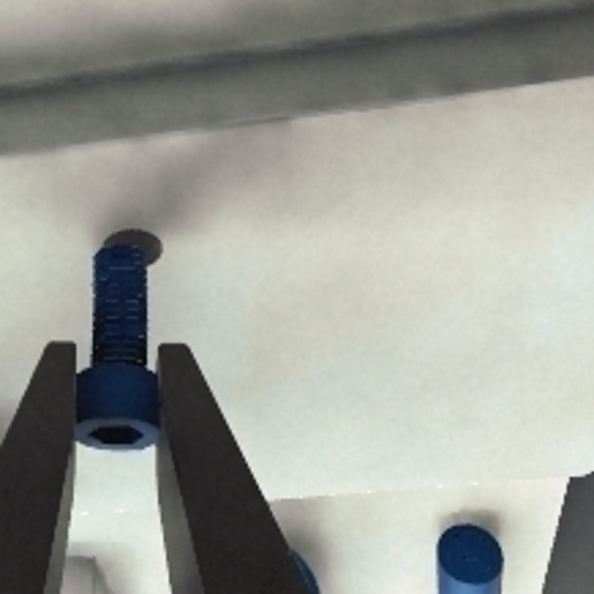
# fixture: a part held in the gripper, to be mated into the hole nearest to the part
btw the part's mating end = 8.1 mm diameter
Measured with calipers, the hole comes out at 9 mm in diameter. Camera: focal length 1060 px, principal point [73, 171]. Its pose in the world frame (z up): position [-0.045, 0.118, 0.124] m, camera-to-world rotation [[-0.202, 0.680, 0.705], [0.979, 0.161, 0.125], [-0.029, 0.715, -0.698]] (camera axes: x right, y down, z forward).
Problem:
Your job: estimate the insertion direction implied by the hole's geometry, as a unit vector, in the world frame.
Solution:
[0.00, 0.00, -1.00]

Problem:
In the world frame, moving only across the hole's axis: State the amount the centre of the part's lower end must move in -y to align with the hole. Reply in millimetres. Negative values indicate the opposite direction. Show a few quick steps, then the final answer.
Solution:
Move right ≈ 1.9 mm, along [-0.24, 0.97, 0.00]
Move away from the camera ≈ 0.4 mm, along [0.97, 0.24, 0.00]
y: 1.9 × 0.97 + 0.4 × 0.24 = 1.9 mm
So: -1.9

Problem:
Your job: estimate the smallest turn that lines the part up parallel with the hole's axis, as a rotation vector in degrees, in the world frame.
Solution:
[1, -9, 0]

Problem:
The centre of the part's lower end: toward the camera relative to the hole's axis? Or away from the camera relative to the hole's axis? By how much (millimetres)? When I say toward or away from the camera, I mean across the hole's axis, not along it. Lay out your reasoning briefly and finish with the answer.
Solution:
Leading end at [120, 255], hole at [132, 249]
Gap along the axis ≈ 1.5 mm
Pushed straight in, it lands at [120, 248]
Its miss has a component of 1.9 px toward the camera
Scale that way ≈ 4.29 px/mm
Offset = 1.9 / 4.29 = 0.4 mm
So: Toward, 0.4 mm

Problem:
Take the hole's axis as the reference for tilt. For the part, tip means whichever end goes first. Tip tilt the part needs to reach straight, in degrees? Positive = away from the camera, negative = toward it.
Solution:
+9°

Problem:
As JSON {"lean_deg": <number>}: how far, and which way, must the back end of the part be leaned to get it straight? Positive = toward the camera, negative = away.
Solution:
{"lean_deg": 9}

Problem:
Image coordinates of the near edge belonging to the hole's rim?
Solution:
[132, 230]

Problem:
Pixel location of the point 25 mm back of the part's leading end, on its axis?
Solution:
[116, 414]

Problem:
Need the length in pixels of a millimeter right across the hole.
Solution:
6.6

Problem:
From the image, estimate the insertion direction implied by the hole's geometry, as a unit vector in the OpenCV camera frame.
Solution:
[0.03, -0.72, 0.70]

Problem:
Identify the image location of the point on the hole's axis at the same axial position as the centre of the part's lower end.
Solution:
[132, 257]

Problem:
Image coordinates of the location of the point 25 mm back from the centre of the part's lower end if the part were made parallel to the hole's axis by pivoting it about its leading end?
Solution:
[120, 400]
